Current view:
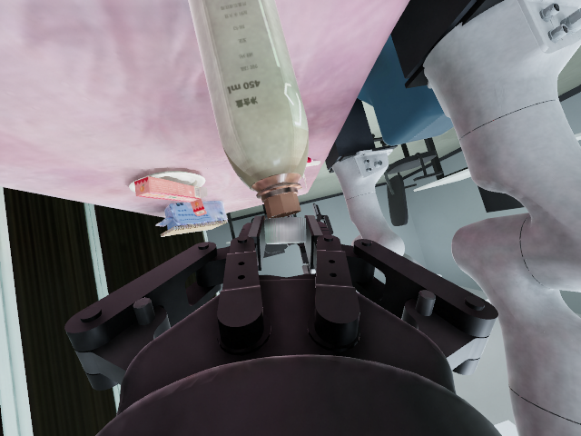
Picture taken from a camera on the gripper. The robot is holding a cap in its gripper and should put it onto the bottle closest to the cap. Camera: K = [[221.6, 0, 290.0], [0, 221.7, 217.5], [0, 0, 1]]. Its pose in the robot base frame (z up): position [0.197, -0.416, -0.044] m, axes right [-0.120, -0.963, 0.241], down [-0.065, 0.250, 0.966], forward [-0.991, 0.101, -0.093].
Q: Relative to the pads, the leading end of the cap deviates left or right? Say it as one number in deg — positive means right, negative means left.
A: -1

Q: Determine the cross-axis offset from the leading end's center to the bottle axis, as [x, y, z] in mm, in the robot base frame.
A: [0.3, -0.4, 0.0]

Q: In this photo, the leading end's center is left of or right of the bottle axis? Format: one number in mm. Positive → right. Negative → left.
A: -0.4

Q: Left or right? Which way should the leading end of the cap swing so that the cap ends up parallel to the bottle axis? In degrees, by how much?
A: 12° left

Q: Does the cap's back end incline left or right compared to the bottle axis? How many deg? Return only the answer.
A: 12° left

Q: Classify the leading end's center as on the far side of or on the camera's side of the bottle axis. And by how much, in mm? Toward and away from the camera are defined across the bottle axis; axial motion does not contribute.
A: Unclear from this view: probably between 9.0 mm to the camera's side and 17.0 mm to the far side. A closer look or another angle would help.

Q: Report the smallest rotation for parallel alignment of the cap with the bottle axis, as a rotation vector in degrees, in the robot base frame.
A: [11, -2, 0]

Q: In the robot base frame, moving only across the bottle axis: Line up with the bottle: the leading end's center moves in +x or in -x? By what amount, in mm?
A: Unclear from this view: probably between 14.0 mm -x and 4.0 mm +x. A closer look or another angle would help.
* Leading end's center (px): (285, 219)
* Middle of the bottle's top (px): (284, 215)
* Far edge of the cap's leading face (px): (285, 221)
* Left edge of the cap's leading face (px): (264, 220)
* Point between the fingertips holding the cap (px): (284, 231)
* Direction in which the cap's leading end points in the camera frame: [-0.04, -0.99, 0.10]
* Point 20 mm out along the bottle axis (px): (291, 243)
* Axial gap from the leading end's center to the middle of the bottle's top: 3.0 mm
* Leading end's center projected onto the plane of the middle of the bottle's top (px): (284, 215)
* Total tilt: 12°
